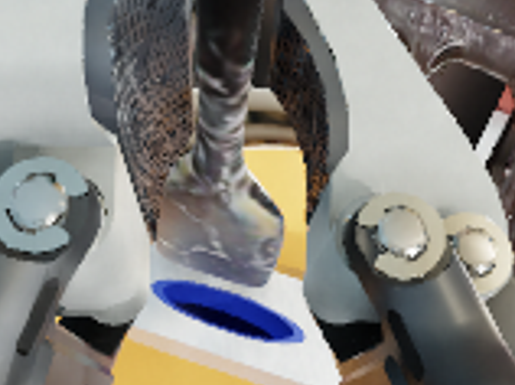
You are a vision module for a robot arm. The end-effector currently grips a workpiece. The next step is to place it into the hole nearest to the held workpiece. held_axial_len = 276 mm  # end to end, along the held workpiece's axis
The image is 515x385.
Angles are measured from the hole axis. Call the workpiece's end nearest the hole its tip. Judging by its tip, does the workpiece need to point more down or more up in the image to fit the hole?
up
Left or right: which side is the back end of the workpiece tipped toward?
Left
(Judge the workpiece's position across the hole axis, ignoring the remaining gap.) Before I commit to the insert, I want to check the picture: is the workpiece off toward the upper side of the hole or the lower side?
It's off toward the upper side in the picture.
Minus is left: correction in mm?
6.0 mm
